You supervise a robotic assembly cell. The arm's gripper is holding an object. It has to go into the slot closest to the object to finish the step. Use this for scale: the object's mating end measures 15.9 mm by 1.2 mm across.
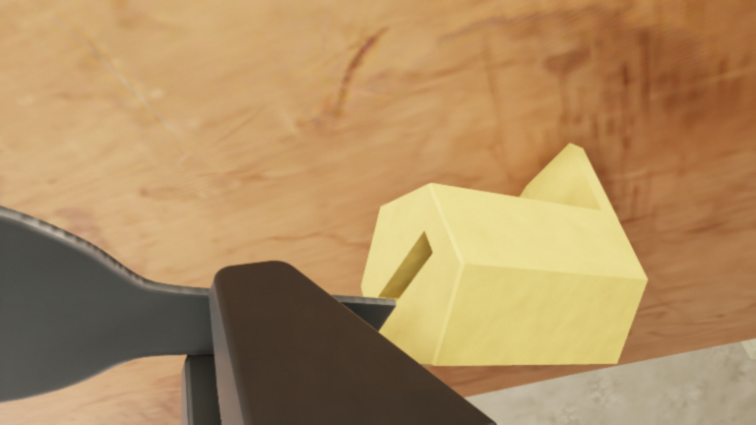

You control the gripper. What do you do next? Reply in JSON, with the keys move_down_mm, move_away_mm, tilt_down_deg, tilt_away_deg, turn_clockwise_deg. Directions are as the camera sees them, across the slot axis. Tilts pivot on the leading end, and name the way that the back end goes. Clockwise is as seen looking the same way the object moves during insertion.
{"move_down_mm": -8.4, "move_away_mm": 2.2, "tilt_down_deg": -1, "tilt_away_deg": -3, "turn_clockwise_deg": -2}
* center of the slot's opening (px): (403, 276)
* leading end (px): (380, 325)
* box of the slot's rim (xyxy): [377, 230, 433, 319]
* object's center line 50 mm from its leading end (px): (30, 322)
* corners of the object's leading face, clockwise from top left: (395, 298), (397, 305), (365, 349), (364, 343)
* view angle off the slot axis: 60°
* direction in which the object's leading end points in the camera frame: [0.91, 0.09, 0.40]
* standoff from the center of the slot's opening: 5 mm
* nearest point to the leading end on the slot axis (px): (376, 274)
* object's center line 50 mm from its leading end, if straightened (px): (28, 316)
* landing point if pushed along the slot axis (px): (407, 326)
